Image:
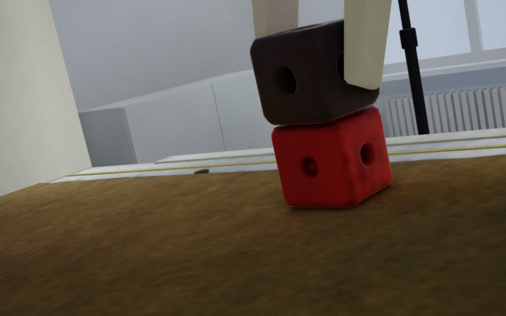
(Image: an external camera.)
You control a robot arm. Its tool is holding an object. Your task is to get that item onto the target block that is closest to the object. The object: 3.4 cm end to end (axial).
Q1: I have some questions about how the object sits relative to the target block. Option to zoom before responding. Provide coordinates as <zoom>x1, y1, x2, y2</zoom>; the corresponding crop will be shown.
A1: <zoom>200, 0, 380, 180</zoom>
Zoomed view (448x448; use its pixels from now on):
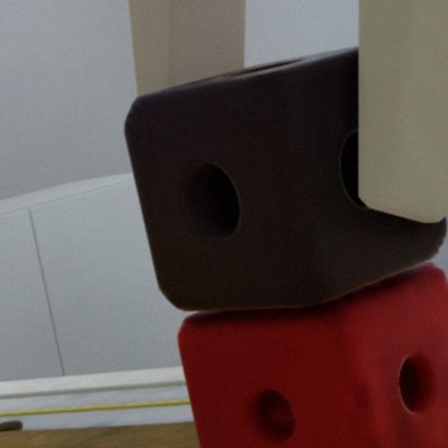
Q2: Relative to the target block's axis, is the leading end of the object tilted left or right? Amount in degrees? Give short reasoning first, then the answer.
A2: Leading end at (307,284)
30 mm back along its center line: (269,95)
If it were straight, that would be at (272,94)
The difference has a component of 3.7 px left
At about 6.55 px/mm, that's 3.7 / 6.55 = 0.6 mm
Its upper end leans asin(0.6 / 30) = 1° that way, so its leading end points right
Final answer: Right, 1 degree
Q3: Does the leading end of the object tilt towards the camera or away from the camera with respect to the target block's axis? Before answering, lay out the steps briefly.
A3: If it were straight, the object would be seen about 83° from end-on
It's seen about 81° from end-on
Its upper end leans 83 - 81 = 2° towards the camera, so its leading end points away from the camera
Final answer: Away
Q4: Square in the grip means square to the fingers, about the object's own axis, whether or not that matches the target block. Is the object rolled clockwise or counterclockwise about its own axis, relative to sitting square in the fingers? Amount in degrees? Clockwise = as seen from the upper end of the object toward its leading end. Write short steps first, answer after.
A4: Across its leading end, its midline runs from (233,288) to (389,280)
Square in the fingers, that would run from (223,292) to (399,276)
So it's rolled about 9° clockwise
Final answer: Clockwise, 9 degrees
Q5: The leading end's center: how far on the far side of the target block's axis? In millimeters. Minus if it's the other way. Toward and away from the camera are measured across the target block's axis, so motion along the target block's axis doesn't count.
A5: -4.2
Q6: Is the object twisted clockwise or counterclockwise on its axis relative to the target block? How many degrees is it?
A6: Clockwise, 8 degrees
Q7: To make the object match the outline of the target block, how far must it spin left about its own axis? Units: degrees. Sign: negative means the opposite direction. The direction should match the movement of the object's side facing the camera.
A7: -8
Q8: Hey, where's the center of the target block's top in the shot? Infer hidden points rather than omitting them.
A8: (310,287)
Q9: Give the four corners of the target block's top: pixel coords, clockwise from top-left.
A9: (172,316), (286,274), (447,258), (338,301)
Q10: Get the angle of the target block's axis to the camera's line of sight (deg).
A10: 83 degrees
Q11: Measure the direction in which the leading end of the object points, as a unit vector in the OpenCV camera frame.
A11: [0.22, 0.96, 0.20]
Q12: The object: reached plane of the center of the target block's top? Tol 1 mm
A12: Yes
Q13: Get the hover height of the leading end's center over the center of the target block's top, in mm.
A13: 1.0 mm
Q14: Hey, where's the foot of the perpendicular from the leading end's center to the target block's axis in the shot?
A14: (309,281)
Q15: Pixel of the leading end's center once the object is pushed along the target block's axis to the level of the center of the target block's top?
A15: (308,290)
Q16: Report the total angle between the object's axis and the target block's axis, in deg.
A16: 2 degrees
